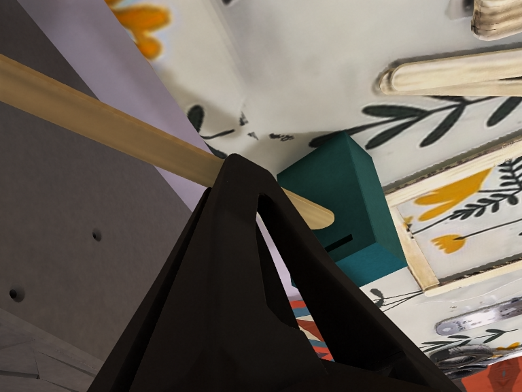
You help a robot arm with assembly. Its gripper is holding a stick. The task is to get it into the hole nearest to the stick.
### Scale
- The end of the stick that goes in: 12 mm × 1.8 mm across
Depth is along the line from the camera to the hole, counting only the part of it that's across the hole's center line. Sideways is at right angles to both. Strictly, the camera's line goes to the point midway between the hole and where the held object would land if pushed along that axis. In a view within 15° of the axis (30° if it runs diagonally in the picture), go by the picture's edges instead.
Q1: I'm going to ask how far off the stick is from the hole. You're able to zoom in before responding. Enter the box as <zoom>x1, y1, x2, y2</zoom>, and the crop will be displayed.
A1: <zoom>280, 160, 380, 260</zoom>
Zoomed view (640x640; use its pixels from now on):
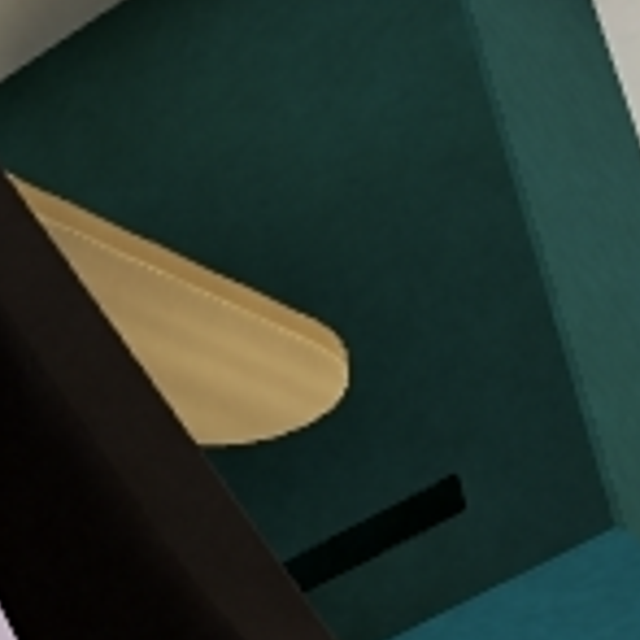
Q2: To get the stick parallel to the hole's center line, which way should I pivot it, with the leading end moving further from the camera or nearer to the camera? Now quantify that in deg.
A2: 2° further
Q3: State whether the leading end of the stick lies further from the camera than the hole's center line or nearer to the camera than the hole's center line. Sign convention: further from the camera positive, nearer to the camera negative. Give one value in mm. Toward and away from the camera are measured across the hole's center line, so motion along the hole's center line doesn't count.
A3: -0.4
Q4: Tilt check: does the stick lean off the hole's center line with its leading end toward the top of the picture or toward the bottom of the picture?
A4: Up
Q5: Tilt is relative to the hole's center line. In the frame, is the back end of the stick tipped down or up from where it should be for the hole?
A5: down
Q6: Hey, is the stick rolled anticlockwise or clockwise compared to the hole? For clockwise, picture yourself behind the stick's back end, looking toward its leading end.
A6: Clockwise
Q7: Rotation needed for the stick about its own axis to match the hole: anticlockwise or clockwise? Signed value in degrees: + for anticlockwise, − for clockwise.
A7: 8
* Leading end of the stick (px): [305, 411]
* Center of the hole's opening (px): [364, 541]
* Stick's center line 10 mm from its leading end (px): [173, 353]
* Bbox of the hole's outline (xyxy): [266, 471, 467, 608]
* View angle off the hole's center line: 42°
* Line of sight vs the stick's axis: 46°
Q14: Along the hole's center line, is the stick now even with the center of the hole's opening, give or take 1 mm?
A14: No
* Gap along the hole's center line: 9.9 mm
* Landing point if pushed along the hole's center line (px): [410, 485]
